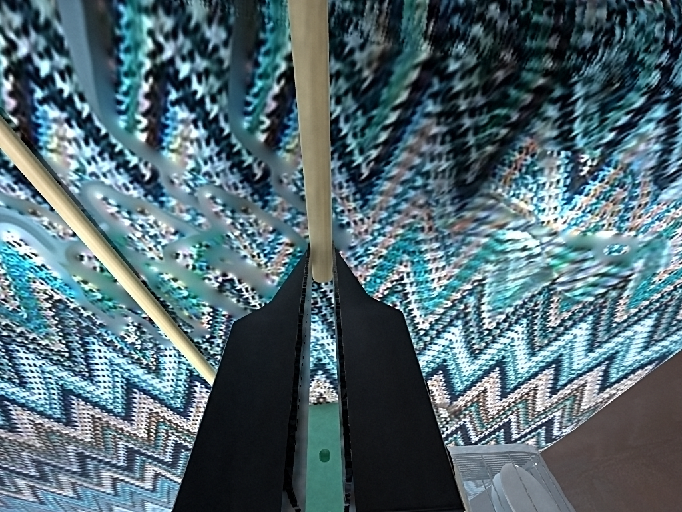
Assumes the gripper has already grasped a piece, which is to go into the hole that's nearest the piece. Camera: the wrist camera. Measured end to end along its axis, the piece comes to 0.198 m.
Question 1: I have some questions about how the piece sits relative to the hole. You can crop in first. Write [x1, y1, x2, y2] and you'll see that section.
[60, 112, 460, 512]
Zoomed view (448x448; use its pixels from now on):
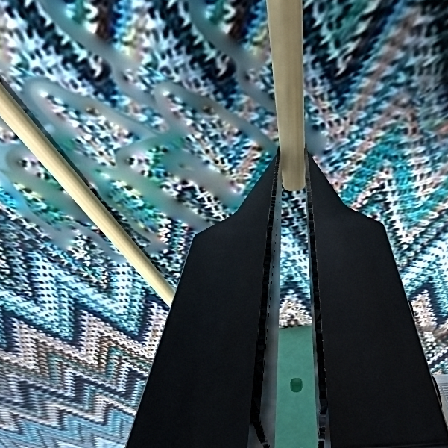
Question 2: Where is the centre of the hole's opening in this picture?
(296, 384)
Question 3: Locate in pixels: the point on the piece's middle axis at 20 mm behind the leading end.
(291, 127)
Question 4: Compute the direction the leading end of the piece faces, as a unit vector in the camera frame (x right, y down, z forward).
[-0.01, 0.74, 0.67]
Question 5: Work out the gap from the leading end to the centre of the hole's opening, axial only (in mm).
156.4
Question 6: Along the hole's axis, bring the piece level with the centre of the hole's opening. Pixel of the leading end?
(302, 397)
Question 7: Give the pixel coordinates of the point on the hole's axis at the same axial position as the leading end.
(282, 171)
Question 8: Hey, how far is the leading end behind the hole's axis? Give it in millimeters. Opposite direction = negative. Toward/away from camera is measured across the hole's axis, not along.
-6.6
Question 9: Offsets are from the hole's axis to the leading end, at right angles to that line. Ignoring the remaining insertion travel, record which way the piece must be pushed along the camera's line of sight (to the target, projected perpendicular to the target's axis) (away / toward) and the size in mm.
Away, 6.6 mm
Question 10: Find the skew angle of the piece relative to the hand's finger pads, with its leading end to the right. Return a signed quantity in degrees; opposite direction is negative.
0
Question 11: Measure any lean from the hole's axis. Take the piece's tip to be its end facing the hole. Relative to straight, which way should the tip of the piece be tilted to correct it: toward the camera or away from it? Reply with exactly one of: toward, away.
toward
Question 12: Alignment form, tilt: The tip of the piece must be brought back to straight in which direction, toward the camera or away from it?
The tip must be brought back 7° toward the camera.
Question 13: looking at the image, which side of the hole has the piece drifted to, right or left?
right
